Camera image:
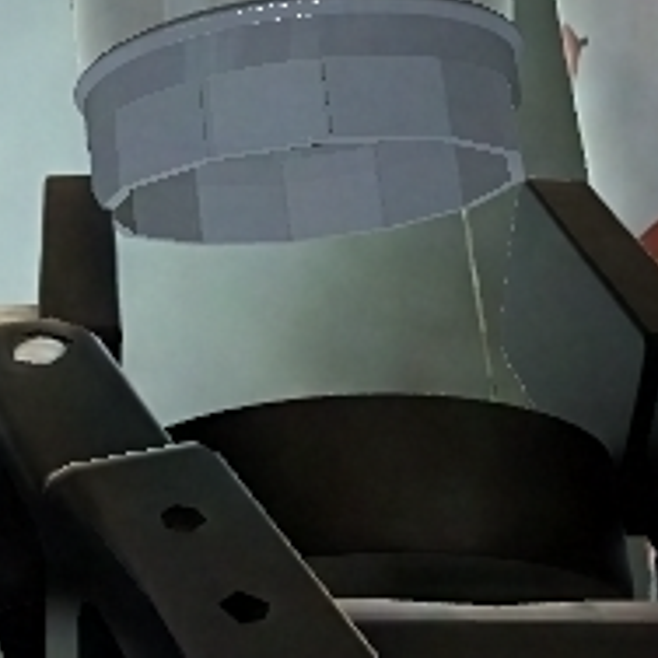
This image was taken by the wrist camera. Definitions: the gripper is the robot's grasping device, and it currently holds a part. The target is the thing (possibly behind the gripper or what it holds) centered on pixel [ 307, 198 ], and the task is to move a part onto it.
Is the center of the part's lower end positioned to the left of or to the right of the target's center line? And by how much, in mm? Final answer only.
0.2 mm right
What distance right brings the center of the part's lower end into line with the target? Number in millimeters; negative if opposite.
-0.2
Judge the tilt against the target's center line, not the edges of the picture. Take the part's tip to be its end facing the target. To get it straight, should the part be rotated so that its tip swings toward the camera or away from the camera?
Toward the camera
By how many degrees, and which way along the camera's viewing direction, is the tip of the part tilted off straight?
15° away from the camera
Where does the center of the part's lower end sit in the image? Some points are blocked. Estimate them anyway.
[345, 486]
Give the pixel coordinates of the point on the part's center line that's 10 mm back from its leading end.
[355, 588]
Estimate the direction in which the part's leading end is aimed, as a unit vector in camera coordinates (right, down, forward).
[0.01, -0.86, 0.51]
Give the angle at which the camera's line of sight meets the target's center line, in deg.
77
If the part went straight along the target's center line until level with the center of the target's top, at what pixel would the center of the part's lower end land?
[309, 198]
